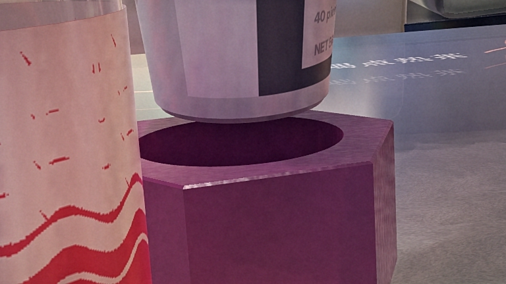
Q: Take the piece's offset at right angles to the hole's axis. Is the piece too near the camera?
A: No

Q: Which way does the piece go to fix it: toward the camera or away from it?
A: Toward the camera, 11.4 mm.

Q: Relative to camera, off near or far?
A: Far

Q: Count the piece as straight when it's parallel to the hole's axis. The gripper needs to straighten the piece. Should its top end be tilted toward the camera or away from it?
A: away

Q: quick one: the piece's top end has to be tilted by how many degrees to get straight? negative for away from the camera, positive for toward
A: -6°

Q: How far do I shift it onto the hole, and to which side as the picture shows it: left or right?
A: 2.2 mm to the left

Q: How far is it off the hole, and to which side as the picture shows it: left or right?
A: 2.2 mm to the right

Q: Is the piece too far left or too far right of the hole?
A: right
